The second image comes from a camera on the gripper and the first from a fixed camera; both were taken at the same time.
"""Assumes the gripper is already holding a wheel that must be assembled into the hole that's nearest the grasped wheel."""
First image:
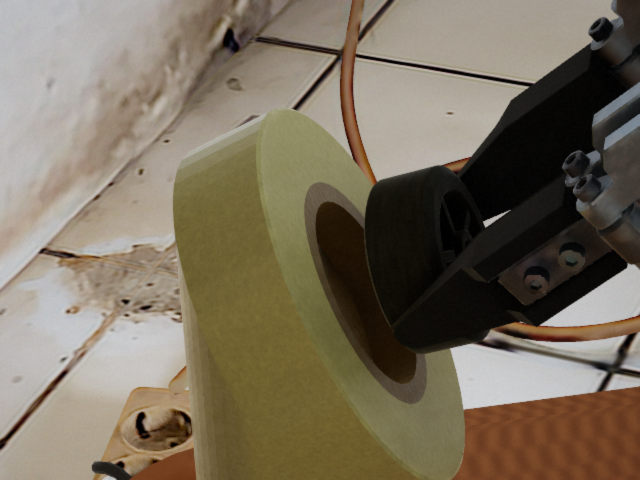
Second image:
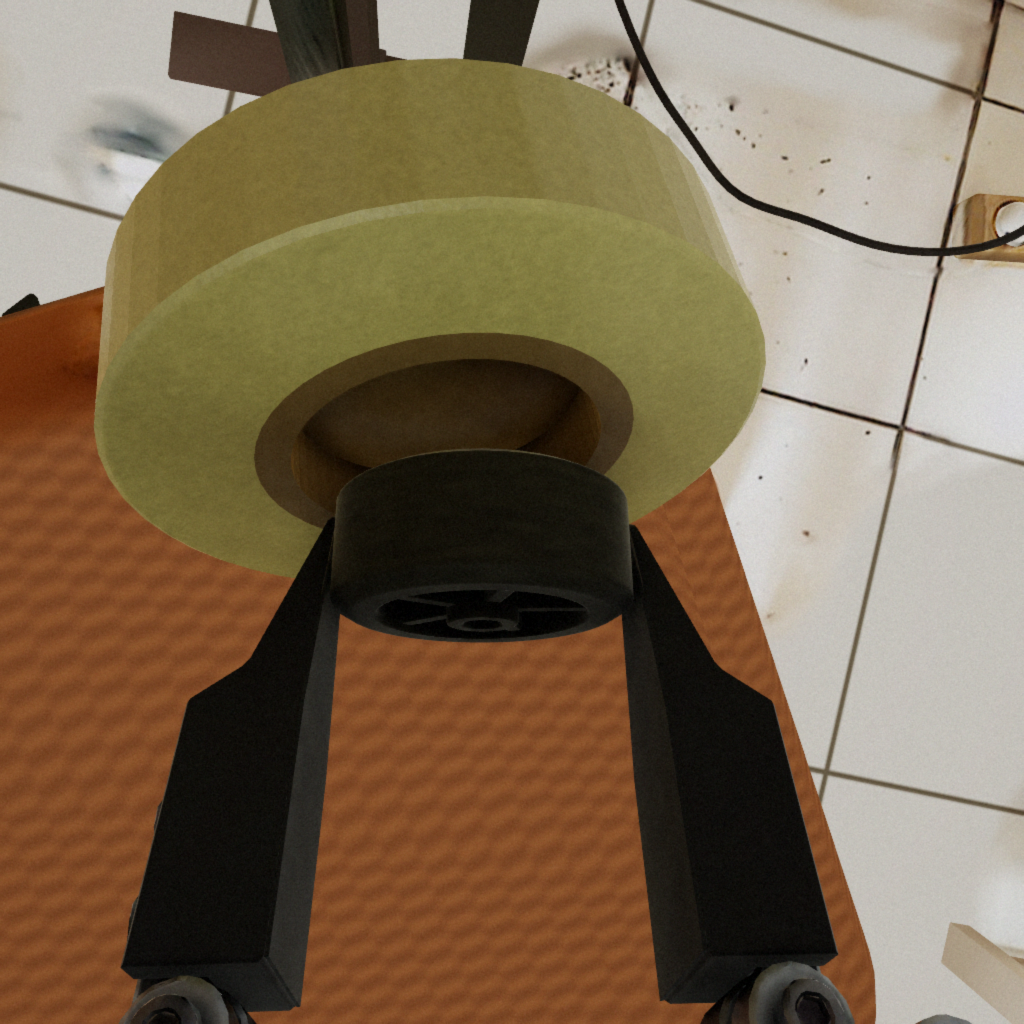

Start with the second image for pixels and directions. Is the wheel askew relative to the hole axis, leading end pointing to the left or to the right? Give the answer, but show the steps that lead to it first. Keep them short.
Leading end at [482, 494]
10 mm back along its center line: [482, 561]
If it were straight, that would be at [494, 557]
The difference has a component of 11.8 px to the left
At about 7.21 px/mm, that's 11.8 / 7.21 = 1.6 mm
Its tail end leans asin(1.6 / 10) = 9° that way, so its leading end points to the right
So: right

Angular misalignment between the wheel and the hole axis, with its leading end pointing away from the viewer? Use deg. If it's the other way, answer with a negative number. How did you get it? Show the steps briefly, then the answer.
If it were straight, the wheel would be seen about 62° from end-on
It's seen about 69° from end-on
Its tail end leans 69 - 62 = 7° away from the viewer, so its leading end points toward the viewer
So: -7
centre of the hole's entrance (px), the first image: [367, 292]
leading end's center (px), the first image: [393, 269]
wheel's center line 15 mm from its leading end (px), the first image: [453, 254]
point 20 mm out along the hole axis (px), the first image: [443, 256]
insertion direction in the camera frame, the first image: [-0.86, 0.41, 0.32]
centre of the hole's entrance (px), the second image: [450, 457]
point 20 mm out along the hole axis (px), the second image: [470, 581]
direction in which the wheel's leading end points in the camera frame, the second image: [-0.01, -0.94, 0.35]
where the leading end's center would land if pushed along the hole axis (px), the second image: [475, 452]
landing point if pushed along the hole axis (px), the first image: [366, 281]
